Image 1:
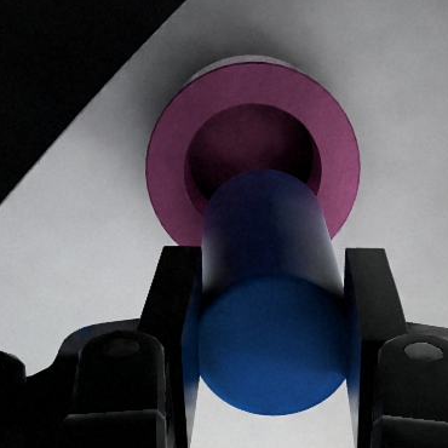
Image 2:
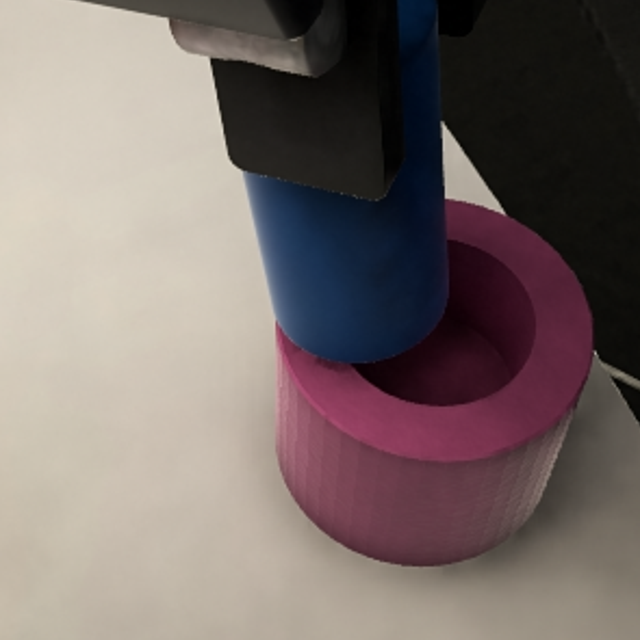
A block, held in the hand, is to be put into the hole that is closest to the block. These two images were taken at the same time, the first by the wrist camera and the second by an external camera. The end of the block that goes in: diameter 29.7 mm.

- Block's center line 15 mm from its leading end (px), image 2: (352, 235)
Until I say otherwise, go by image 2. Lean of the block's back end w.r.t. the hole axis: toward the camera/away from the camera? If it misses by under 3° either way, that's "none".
none
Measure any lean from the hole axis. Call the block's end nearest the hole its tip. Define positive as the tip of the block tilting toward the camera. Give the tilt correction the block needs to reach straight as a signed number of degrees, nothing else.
-2
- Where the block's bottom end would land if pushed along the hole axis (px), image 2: (358, 305)
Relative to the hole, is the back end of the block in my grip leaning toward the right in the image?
No
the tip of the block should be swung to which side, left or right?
left
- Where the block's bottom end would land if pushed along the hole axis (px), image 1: (262, 221)
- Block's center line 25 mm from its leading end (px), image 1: (266, 266)
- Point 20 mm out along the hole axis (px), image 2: (447, 246)
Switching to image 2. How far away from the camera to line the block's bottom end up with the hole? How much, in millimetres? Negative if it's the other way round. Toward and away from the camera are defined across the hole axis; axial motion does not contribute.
-0.5
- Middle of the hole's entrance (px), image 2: (434, 318)
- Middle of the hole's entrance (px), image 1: (252, 172)
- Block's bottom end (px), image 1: (263, 224)
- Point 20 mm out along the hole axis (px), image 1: (254, 187)
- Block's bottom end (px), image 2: (359, 294)
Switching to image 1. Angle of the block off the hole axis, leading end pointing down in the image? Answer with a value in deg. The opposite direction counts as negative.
-8
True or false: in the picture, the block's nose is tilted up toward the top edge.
True
